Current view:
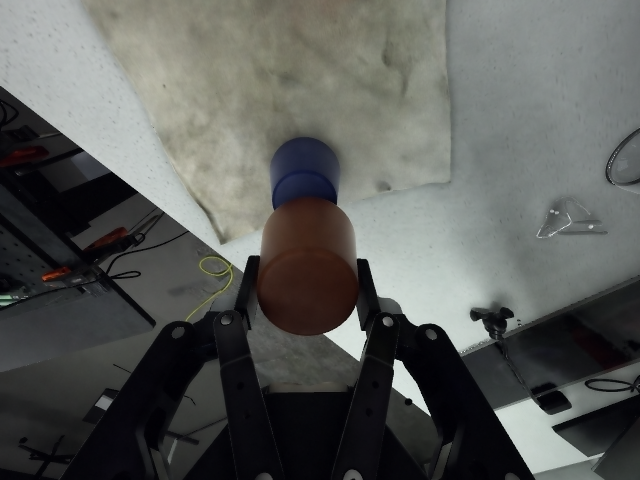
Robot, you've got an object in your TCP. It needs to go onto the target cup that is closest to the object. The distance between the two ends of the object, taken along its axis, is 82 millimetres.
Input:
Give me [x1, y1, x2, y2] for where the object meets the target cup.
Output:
[180, 100, 430, 350]
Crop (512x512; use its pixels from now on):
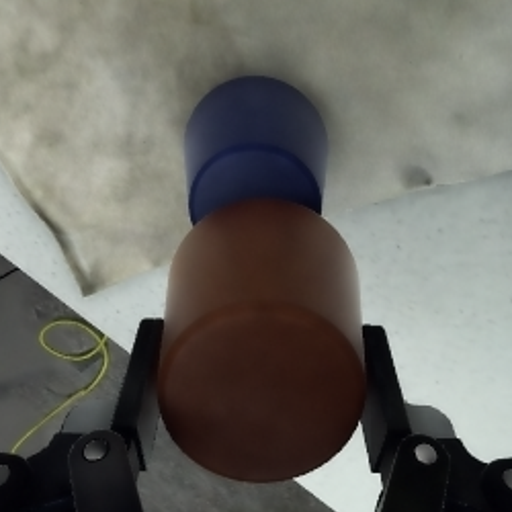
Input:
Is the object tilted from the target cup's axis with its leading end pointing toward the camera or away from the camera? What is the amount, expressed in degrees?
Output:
away, 12°
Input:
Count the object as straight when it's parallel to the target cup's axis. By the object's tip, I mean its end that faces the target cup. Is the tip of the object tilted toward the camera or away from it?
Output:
away
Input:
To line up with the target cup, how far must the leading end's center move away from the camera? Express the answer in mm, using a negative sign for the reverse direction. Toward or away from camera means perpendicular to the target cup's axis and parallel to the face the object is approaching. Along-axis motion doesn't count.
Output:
-30.9
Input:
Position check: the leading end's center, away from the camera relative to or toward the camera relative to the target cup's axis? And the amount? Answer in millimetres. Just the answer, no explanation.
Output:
away, 30.9 mm
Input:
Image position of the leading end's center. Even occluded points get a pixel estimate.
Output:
[264, 292]
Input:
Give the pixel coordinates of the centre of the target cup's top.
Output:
[255, 211]
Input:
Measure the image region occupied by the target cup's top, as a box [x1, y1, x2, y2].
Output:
[189, 146, 321, 267]
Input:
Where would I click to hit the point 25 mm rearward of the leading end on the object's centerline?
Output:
[264, 315]
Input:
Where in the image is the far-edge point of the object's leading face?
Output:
[264, 375]
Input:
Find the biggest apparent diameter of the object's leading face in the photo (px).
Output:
189 px
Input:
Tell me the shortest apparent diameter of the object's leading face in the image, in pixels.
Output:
177 px
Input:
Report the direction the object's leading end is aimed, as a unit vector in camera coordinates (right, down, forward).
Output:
[-0.04, -0.33, 0.94]
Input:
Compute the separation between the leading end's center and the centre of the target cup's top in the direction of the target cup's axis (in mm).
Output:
11.7 mm
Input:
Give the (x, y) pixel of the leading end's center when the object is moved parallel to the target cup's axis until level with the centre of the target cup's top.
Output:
[264, 277]
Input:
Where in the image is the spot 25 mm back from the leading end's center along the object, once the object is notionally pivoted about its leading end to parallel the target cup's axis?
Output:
[265, 328]
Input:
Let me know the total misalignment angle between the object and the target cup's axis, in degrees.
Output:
12°
